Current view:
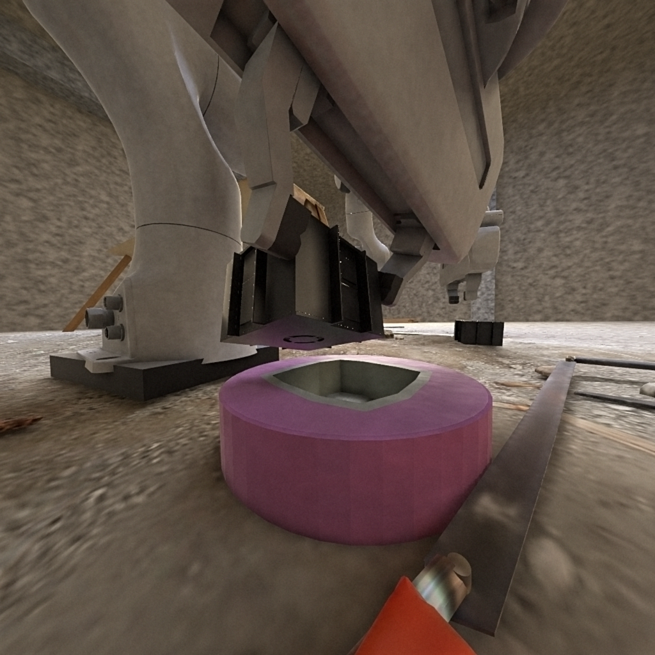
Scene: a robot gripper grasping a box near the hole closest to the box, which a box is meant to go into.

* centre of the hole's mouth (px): x=347, y=373
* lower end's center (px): x=303, y=339
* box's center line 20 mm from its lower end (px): x=303, y=305
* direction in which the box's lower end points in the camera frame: [0.04, 0.97, -0.24]
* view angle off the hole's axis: 75.5 degrees
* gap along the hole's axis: 22.4 mm
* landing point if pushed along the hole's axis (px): x=304, y=380
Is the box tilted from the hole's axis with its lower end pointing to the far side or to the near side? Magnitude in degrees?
near side, 16.1 degrees
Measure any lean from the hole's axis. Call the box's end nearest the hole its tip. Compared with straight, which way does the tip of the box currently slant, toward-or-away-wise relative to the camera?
Toward the camera
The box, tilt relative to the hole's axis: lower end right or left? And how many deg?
right, 1.1 degrees
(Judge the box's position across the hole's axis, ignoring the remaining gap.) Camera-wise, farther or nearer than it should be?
Nearer
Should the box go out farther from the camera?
Yes
